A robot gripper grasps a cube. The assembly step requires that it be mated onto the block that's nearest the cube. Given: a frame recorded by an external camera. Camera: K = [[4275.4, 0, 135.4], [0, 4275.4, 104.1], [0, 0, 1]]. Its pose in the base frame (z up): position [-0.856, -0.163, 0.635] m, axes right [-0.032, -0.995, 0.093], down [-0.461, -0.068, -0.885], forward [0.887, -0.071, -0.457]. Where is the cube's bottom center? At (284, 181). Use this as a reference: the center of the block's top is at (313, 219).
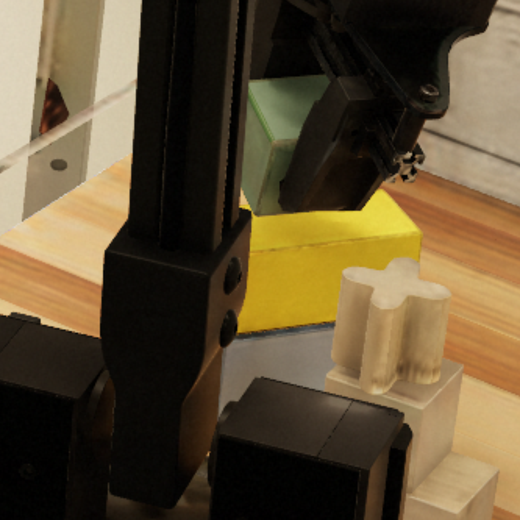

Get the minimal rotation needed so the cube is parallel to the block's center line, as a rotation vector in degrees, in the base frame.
[-4, 14, 0]
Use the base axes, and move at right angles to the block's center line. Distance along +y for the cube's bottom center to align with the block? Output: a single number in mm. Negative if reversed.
-12.1
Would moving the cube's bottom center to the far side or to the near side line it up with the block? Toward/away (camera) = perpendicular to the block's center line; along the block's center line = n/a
far side
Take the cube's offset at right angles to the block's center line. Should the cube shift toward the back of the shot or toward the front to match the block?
Toward the back
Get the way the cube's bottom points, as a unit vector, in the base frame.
[0.23, 0.08, -0.97]
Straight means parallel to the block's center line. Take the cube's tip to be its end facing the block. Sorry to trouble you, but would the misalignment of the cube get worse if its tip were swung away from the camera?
Yes
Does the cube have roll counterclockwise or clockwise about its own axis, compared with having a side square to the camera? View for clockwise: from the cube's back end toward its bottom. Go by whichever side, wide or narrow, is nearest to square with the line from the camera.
counterclockwise
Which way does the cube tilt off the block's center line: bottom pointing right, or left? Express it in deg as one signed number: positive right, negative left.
-6
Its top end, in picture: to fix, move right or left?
left
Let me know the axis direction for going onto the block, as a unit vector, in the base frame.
[0.00, 0.00, -1.00]
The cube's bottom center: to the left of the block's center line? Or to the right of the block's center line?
left
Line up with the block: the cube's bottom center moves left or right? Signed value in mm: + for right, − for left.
9.9
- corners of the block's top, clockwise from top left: (201, 207), (384, 186), (425, 231), (240, 254)
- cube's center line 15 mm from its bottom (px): (294, 143)
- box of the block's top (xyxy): [201, 186, 425, 254]
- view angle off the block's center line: 62°
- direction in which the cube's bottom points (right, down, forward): [-0.17, 0.74, 0.64]
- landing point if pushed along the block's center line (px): (276, 245)
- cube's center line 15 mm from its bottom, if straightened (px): (290, 136)
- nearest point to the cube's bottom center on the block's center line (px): (321, 157)
